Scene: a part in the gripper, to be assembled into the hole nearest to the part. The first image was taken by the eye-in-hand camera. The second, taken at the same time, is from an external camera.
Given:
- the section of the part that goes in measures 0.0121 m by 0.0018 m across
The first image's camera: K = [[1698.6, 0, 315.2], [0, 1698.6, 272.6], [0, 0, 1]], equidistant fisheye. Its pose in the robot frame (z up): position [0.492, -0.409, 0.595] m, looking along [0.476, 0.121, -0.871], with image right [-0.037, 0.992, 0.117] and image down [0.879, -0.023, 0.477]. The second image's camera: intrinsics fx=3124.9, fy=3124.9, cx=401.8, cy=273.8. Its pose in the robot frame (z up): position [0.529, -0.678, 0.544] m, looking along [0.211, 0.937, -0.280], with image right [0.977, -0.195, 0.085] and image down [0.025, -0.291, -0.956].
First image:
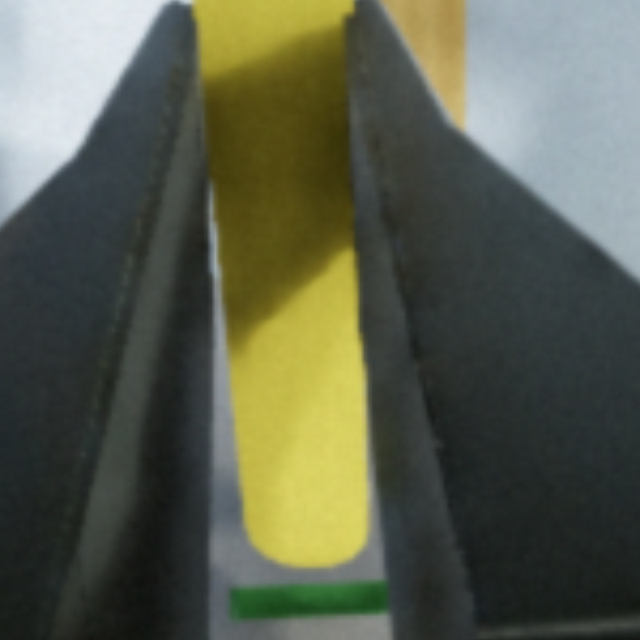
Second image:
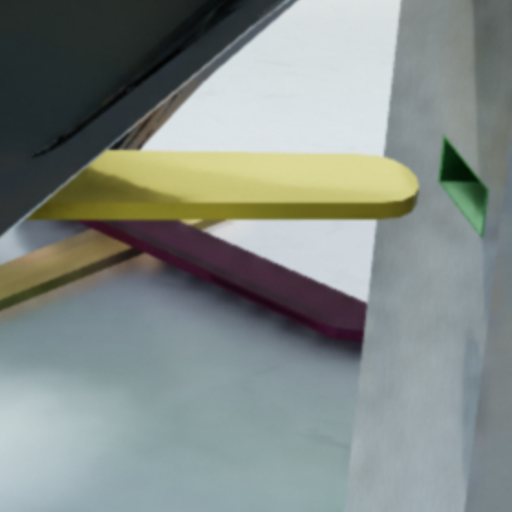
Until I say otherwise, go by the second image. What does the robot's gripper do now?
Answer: Roll the part 4° counterclockwise, as seen from its tail end. Then push it straight in.
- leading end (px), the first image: [311, 561]
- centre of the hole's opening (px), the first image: [313, 600]
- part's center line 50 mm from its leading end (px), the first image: [279, 79]
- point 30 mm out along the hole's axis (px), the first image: [302, 339]
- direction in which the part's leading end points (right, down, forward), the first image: [0.05, 0.87, 0.48]
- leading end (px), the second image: [415, 185]
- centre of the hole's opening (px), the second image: [462, 185]
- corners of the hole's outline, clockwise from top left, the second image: [445, 138], [486, 189], [481, 234], [440, 181]
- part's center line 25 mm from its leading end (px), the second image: [164, 184]
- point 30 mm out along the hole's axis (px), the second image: [162, 181]
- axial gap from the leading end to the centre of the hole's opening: 4.8 mm
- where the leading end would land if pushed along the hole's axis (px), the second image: [462, 186]
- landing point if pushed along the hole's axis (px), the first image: [313, 599]
